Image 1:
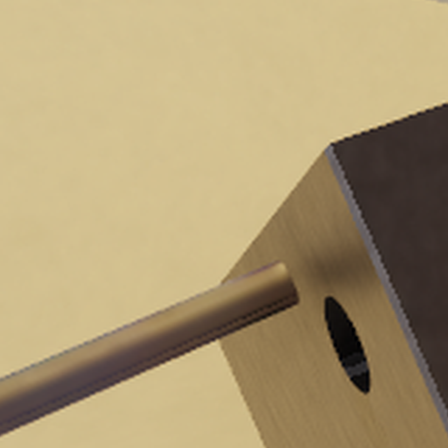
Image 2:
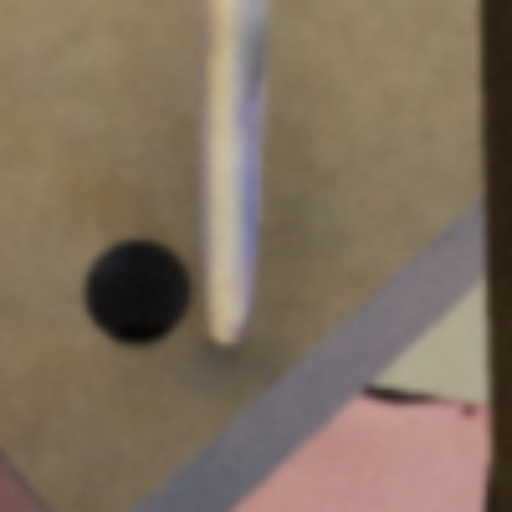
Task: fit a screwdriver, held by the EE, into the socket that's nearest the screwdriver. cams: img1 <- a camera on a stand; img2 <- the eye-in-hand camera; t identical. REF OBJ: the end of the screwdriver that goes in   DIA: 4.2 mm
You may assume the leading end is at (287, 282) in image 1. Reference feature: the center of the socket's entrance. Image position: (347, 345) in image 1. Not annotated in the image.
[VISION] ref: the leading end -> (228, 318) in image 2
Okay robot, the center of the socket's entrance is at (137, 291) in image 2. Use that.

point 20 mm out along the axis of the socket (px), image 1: (116, 433)
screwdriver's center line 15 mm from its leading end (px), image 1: (120, 355)
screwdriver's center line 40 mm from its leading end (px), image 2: (232, 84)
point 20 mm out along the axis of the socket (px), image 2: (133, 198)
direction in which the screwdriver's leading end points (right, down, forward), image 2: [0.00, 0.60, 0.80]
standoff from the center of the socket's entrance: 1.5 mm
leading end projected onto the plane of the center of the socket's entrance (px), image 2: (228, 325)
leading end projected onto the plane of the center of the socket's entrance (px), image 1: (304, 276)
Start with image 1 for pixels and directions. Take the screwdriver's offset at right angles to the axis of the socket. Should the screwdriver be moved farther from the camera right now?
No
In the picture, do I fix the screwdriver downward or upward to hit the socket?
Fix it downward in the picture.
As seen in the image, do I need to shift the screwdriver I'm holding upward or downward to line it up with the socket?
downward
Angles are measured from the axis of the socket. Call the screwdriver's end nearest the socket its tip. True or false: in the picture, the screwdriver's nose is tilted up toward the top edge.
True
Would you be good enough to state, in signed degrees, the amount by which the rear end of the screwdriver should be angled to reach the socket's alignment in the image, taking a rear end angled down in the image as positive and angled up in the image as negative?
-3°
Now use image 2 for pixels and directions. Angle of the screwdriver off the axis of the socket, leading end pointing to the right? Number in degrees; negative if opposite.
0
